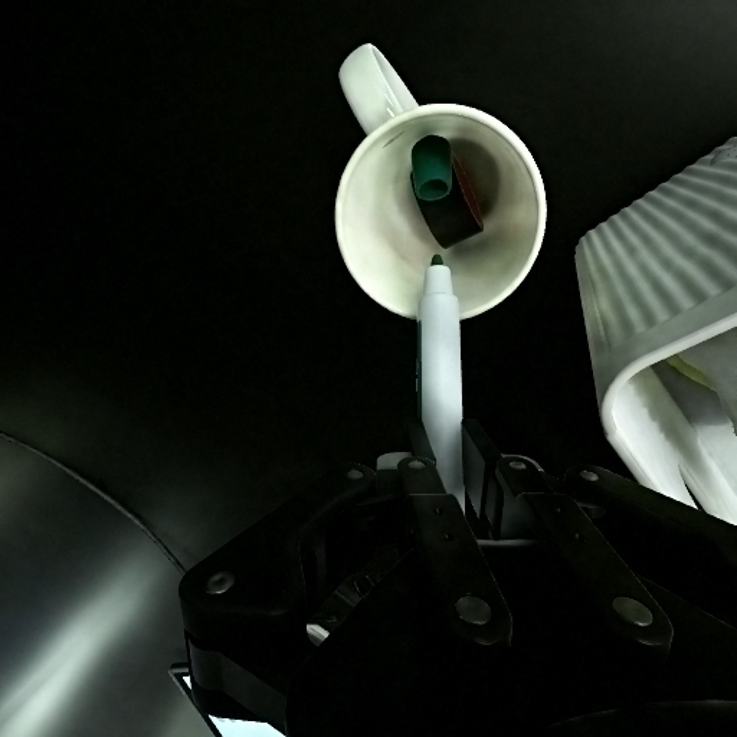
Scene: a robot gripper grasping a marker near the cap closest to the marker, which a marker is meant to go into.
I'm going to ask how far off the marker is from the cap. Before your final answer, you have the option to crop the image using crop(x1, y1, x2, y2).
crop(330, 170, 540, 380)
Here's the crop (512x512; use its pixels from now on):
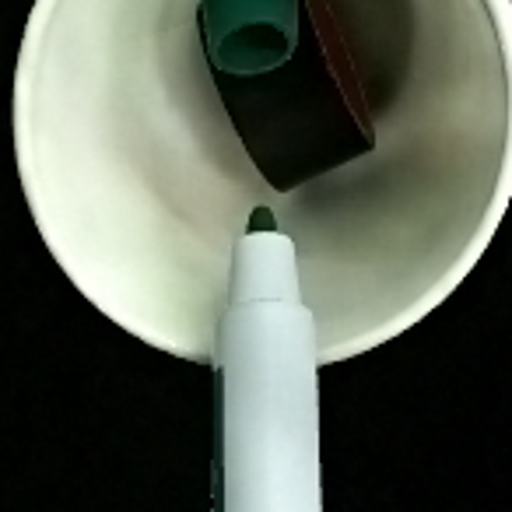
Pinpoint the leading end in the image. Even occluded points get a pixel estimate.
(261, 208)
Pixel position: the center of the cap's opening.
(252, 49)
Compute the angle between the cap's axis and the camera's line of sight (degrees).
51°
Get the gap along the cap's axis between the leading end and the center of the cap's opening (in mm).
35.1 mm
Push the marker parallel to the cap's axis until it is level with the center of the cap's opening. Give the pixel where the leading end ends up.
(256, 45)
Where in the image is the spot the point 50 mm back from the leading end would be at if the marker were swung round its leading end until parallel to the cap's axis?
(269, 473)
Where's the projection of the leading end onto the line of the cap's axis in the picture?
(257, 211)
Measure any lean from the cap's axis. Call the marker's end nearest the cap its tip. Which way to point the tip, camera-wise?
Away from the camera.
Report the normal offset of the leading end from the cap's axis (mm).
1.0 mm
